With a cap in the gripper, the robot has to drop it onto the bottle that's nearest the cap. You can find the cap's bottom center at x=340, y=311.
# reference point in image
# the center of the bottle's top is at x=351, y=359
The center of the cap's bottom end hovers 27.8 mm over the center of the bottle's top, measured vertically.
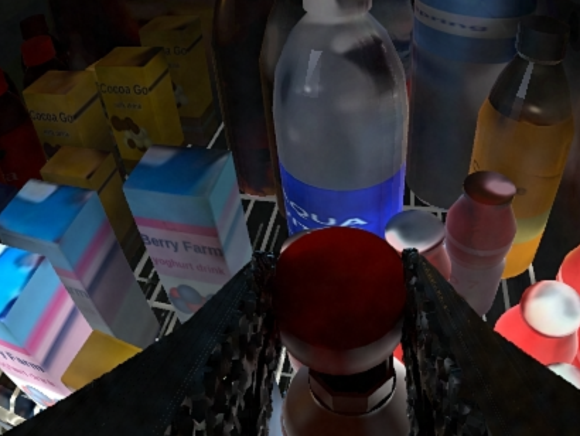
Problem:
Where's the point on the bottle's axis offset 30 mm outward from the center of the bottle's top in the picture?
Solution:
x=350, y=299
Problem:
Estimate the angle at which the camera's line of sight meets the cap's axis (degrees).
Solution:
22
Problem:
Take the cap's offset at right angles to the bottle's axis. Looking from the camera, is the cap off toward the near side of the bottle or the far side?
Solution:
Near side
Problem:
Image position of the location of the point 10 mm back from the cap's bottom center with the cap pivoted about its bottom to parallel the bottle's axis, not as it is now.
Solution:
x=339, y=286
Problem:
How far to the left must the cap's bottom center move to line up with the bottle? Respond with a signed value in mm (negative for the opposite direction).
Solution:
-2.2
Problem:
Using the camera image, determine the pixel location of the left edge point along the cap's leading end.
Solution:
x=273, y=312
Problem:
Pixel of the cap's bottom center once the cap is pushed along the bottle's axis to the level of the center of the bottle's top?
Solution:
x=343, y=365
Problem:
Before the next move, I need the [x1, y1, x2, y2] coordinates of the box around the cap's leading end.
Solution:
[274, 254, 408, 374]
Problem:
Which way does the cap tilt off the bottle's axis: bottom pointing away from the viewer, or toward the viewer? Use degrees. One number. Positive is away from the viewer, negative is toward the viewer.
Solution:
12
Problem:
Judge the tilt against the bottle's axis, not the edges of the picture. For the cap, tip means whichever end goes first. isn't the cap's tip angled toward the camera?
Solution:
no
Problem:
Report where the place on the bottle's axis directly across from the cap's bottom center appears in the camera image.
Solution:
x=350, y=304
